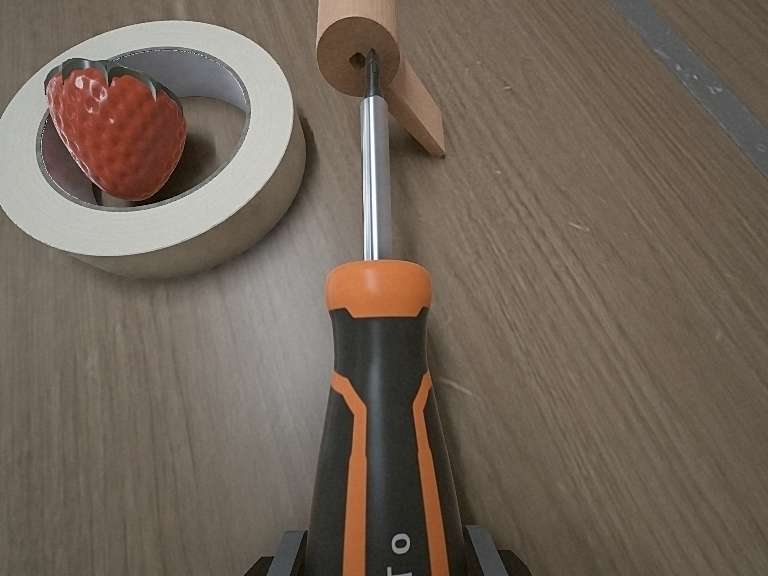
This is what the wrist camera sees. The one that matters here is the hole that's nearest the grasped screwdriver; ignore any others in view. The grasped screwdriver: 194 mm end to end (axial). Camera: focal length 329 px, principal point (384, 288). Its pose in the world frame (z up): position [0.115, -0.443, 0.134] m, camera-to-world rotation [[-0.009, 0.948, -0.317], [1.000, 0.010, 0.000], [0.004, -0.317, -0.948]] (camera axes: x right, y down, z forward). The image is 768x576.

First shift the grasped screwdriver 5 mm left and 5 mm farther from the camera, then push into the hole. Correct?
No. Tilt the grasped screwdriver's back end 10° closer to the camera, pivoting on its leading end. Then make that move, and push it straight in.
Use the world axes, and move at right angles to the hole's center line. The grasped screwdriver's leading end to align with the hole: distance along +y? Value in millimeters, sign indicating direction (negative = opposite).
-5
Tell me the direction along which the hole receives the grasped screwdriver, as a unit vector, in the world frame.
[-1.00, -0.03, 0.00]
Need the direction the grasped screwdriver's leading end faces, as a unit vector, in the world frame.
[-0.99, -0.04, 0.17]
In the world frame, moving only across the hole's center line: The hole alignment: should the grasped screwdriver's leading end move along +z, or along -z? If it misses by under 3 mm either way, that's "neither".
-z
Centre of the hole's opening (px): (358, 61)
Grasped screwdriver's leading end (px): (372, 49)
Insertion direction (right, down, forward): [-0.02, -0.95, 0.32]
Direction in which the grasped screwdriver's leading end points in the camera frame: [-0.03, -0.99, 0.15]
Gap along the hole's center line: 1 mm
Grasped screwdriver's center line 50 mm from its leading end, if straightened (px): (374, 183)
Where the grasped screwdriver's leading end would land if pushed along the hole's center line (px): (372, 47)
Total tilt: 10°
